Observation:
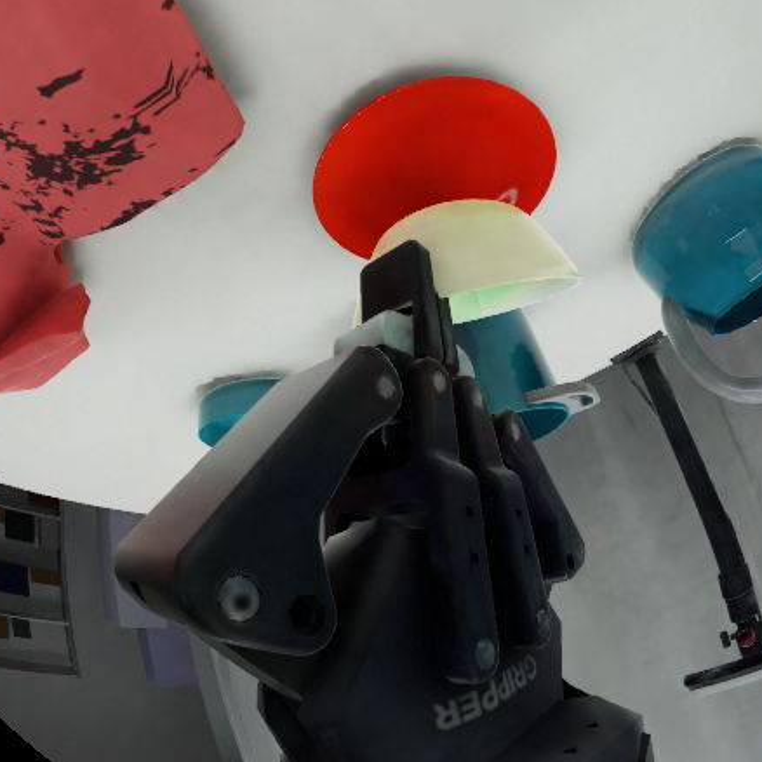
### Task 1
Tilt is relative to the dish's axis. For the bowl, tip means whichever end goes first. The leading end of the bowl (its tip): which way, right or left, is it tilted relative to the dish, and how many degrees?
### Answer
Right, 6.5°

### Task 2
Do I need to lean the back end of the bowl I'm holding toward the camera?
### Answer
Yes.
